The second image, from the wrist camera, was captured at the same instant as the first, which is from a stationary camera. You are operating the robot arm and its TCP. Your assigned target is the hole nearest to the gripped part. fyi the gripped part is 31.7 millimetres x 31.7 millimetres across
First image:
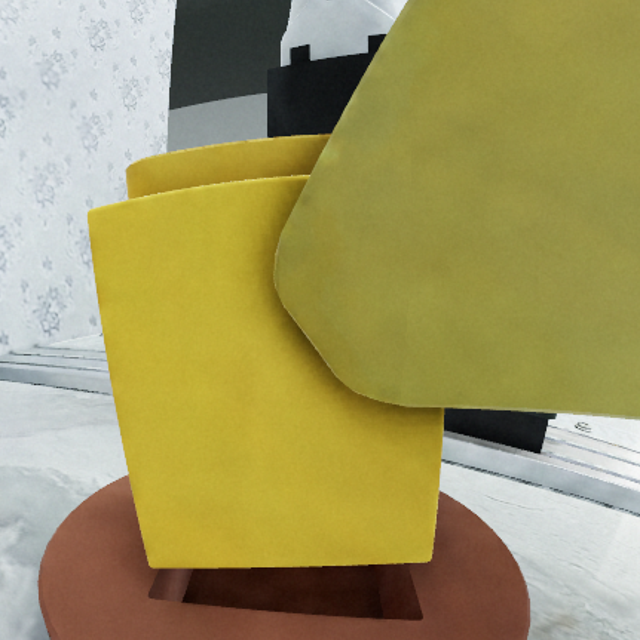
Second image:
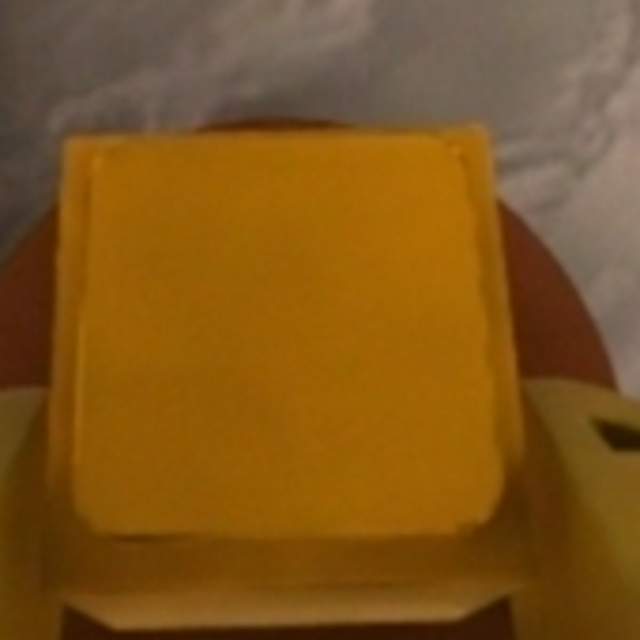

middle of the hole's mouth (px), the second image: [280, 449]
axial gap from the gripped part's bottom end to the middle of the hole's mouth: 5.6 mm
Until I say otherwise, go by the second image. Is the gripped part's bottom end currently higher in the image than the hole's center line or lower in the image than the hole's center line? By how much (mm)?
higher, 0.2 mm
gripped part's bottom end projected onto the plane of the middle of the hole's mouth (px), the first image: [289, 536]
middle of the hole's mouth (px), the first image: [290, 537]
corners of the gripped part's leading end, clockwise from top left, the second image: [121, 289], [431, 281], [461, 619], [111, 628]
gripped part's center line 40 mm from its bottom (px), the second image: [282, 333]
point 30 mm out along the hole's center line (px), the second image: [276, 430]
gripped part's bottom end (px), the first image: [292, 502]
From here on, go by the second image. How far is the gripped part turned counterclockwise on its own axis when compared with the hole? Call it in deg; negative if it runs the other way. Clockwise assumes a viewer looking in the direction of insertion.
0
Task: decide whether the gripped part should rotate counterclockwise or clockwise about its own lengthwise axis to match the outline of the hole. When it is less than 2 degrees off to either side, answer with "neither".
neither
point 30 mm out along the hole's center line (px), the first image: [307, 321]
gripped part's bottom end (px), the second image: [281, 444]
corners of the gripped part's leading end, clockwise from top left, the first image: [202, 464], [388, 457], [432, 562], [147, 568]
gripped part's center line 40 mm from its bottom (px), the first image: [267, 196]
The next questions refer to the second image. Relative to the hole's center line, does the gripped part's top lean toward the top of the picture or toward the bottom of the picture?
up
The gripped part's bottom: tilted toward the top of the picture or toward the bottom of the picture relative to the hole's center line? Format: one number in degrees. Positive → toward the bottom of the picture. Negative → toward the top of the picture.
7
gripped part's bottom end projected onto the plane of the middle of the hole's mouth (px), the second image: [281, 447]
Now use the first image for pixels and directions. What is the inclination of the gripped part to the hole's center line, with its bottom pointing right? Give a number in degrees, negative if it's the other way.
7
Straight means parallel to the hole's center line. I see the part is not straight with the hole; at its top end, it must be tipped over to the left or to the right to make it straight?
It must be tipped to the right.
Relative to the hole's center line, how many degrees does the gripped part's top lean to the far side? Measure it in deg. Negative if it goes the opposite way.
1
